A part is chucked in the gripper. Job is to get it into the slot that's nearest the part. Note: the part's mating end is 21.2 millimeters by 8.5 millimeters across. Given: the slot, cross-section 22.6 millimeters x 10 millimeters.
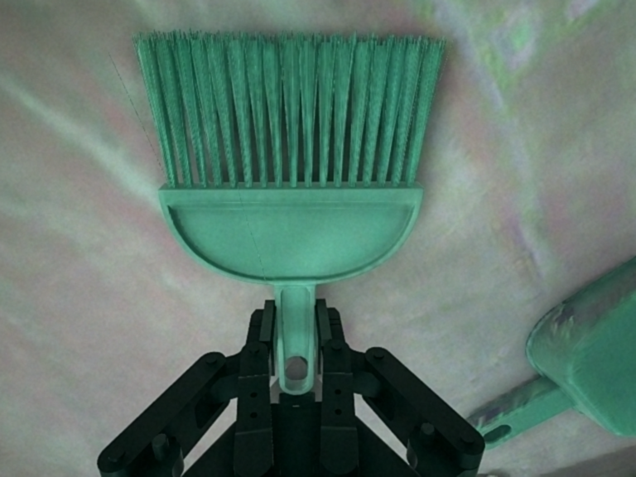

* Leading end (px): (296,389)
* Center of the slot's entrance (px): (296,398)
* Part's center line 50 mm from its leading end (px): (295,326)
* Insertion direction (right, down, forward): [0.01, 0.89, 0.46]
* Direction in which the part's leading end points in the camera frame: [-0.01, 0.90, 0.44]
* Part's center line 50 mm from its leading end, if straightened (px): (293,327)
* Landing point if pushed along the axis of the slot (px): (296,391)
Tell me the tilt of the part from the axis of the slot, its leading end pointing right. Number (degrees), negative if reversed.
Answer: -1
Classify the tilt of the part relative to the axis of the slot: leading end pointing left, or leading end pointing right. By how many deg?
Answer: Left, 1°
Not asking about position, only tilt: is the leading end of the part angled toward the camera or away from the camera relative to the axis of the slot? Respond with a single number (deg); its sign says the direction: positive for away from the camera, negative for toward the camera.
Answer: -1
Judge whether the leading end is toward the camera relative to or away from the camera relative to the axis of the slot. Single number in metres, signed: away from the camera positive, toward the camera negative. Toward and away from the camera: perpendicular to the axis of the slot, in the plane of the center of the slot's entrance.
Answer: 0.0051
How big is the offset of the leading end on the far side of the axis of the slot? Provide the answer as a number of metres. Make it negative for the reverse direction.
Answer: 0.0051
